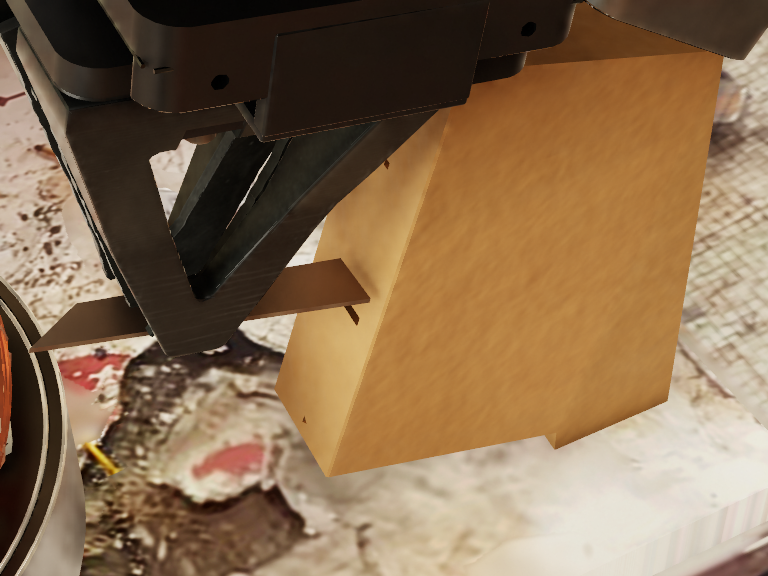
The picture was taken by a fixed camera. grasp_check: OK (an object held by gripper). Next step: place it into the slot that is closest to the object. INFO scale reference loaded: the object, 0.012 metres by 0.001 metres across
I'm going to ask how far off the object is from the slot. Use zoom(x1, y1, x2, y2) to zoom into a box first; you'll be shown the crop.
zoom(200, 200, 430, 430)
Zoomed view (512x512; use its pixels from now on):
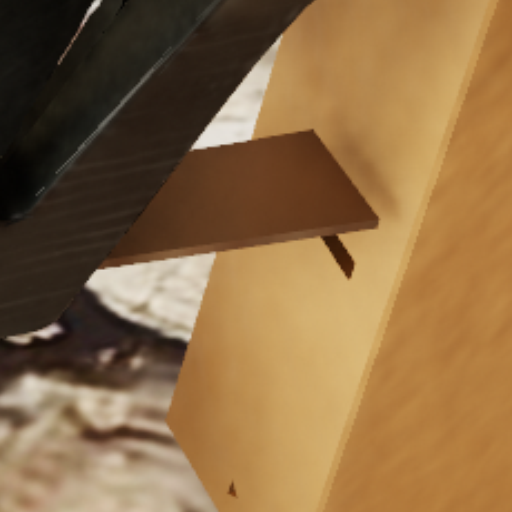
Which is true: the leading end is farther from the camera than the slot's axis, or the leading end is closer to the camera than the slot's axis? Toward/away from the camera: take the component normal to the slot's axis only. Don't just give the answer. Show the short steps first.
Leading end at x=345, y=178, slot at x=319, y=221
Gap along the axis ≈ 2.5 mm
Pushed straight in, it lands at x=371, y=174
Its miss has a component of 58.0 px closer to the camera
Scale that way ≈ 5.68 px/mm
Offset = 58.0 / 5.68 = 10.2 mm
Answer: Closer
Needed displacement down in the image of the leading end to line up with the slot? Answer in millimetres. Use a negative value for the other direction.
3.3
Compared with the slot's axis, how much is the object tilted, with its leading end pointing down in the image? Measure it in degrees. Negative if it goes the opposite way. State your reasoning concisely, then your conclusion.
Leading end at x=345, y=178
10 mm back along its center line: x=239, y=196
If it were straight, that would be at x=239, y=192
The difference has a component of 3.6 px down in the image
At about 12.17 px/mm, that's 3.6 / 12.17 = 0.3 mm
Its back end leans asin(0.3 / 10) = 2° that way, so its leading end points up in the image
Answer: -2
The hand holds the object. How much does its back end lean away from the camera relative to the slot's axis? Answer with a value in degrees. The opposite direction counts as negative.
0
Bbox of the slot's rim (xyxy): [283, 161, 355, 281]
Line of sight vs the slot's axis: 62°
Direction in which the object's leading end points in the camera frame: [0.86, -0.15, 0.49]
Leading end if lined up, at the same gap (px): x=293, y=224
